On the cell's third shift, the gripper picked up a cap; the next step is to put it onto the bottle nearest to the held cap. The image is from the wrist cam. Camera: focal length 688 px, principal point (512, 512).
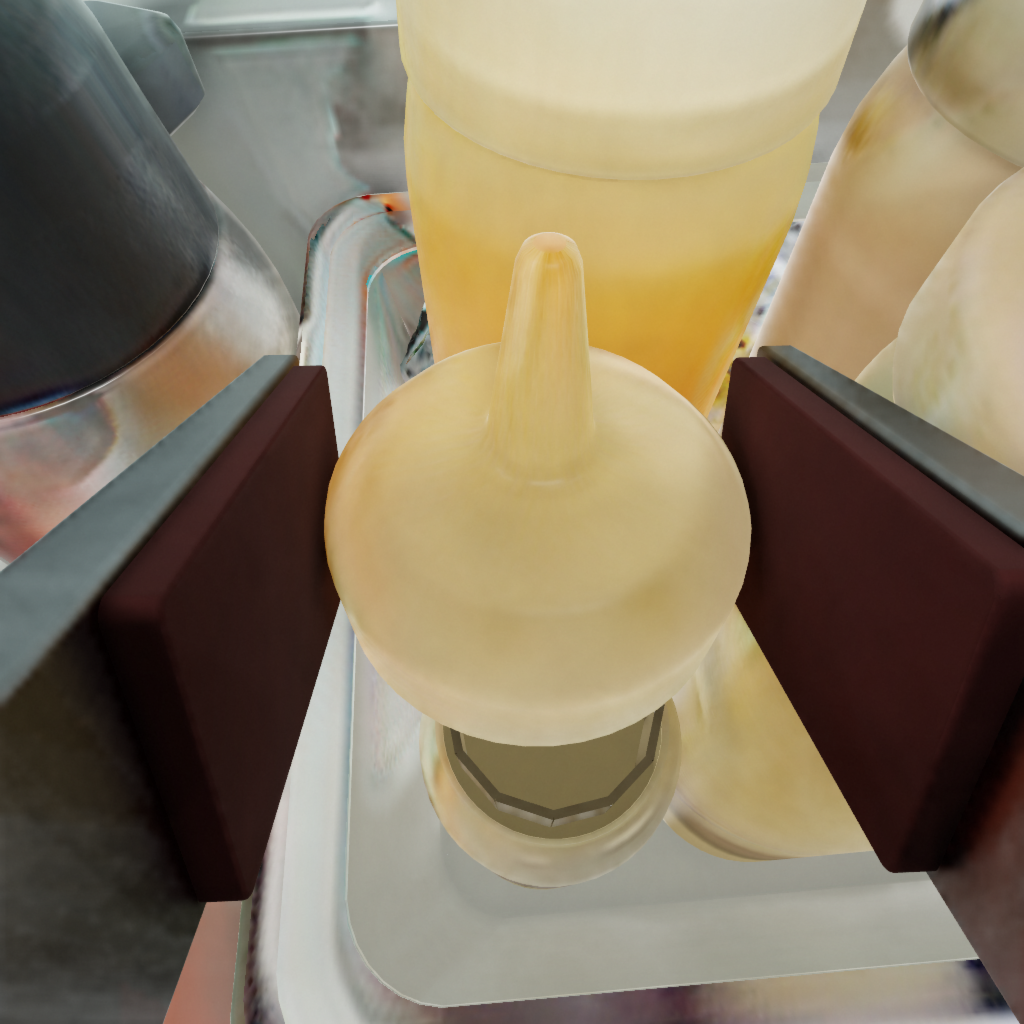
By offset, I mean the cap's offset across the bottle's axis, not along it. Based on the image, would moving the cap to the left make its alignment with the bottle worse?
Yes
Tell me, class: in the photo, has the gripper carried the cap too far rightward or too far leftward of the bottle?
It has carried it too far leftward.
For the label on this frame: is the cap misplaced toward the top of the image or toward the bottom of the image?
Top
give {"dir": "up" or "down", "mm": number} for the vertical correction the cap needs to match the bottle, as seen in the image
{"dir": "down", "mm": 4.8}
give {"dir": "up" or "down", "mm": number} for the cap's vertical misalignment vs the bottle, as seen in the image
{"dir": "up", "mm": 4.8}
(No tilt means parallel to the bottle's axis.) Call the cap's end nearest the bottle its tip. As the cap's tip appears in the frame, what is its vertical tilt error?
Tip tilted down
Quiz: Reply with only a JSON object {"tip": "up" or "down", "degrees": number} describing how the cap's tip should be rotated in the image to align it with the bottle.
{"tip": "up", "degrees": 5}
